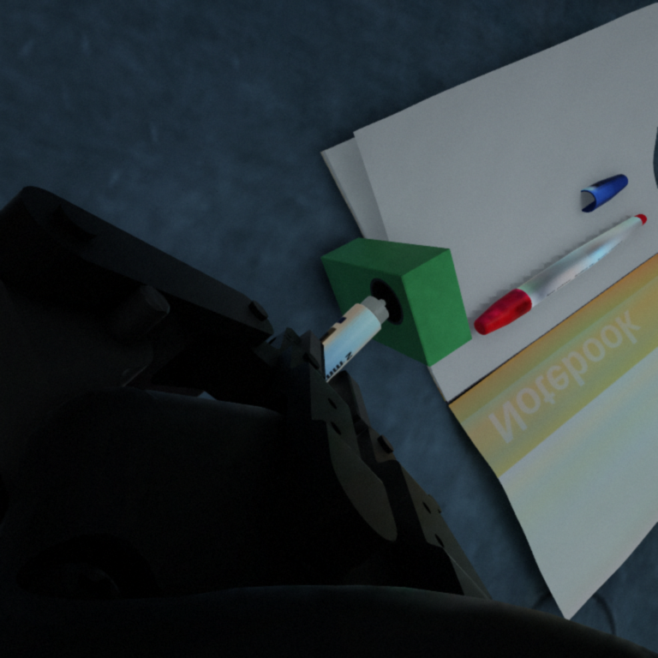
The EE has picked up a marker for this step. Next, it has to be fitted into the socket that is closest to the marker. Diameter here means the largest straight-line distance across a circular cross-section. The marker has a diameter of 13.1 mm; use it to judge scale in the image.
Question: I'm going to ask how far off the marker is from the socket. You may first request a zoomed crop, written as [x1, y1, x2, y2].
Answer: [280, 210, 480, 410]
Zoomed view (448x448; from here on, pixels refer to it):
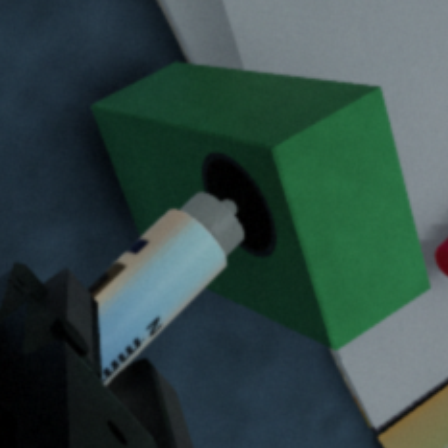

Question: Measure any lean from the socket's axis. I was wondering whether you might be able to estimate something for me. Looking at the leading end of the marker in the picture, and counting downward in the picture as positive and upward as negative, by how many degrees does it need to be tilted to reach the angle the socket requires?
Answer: +13°

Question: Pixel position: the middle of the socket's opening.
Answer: (238, 205)

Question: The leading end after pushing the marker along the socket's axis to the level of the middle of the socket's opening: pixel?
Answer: (252, 191)

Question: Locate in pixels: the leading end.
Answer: (233, 202)

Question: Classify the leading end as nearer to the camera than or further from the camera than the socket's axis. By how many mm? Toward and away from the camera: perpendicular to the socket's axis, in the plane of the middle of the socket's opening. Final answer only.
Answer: Nearer, 8 mm

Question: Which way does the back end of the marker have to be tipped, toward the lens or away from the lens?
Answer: Toward the lens

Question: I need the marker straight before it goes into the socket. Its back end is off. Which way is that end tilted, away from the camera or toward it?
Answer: Away from the camera.

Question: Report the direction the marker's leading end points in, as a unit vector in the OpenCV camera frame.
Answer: [0.70, -0.67, 0.25]

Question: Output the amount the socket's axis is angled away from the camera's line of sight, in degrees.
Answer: 65 degrees

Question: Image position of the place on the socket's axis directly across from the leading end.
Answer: (219, 216)

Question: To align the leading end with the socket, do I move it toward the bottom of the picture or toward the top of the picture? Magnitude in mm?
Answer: Down, 1 mm

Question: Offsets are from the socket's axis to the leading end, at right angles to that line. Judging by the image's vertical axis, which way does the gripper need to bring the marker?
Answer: Down
